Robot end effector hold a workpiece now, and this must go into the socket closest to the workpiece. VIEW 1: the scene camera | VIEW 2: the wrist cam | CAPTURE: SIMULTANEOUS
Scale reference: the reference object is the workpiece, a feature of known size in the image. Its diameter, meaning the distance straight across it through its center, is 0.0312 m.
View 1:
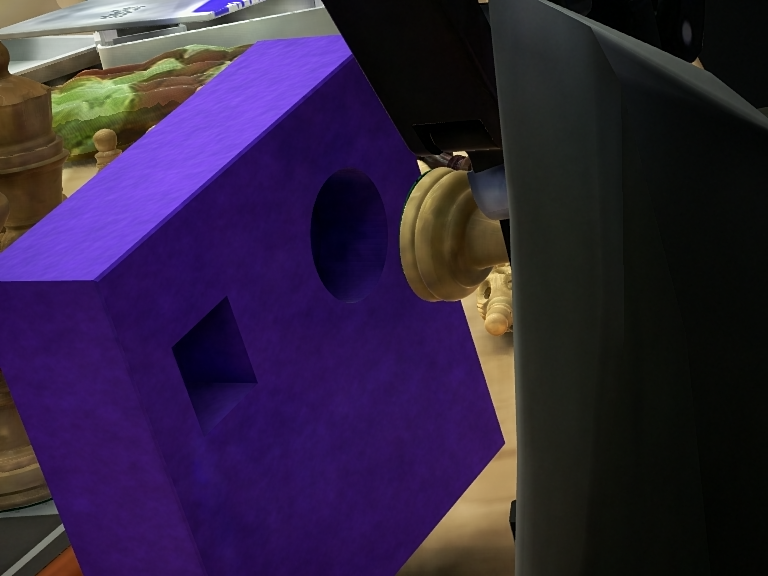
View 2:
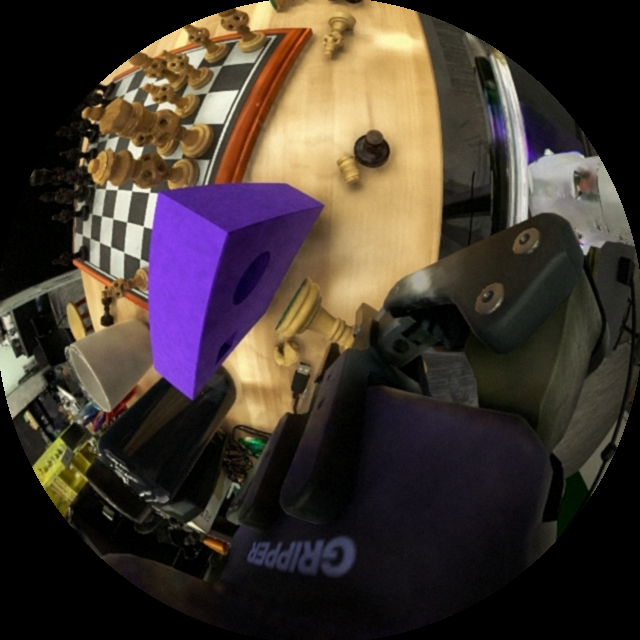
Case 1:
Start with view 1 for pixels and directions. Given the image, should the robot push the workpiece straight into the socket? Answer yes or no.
No. Swing the workpiece's back end 5° toward the top of the picture, pivoting on its leading end. Then slide it straight in.
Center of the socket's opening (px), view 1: (350, 234)
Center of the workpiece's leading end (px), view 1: (432, 233)
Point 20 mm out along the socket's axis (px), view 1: (421, 233)
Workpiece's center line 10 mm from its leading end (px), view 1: (470, 236)
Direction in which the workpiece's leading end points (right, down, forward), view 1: [-0.85, -0.08, 0.53]
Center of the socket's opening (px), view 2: (252, 278)
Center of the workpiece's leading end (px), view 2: (290, 303)
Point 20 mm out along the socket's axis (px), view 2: (284, 300)
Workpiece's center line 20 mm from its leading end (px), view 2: (324, 323)
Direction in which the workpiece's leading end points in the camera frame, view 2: [-0.85, -0.50, -0.17]
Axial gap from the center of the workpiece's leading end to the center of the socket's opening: 23.2 mm
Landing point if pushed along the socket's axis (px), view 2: (252, 278)
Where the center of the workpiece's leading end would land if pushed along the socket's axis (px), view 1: (350, 235)
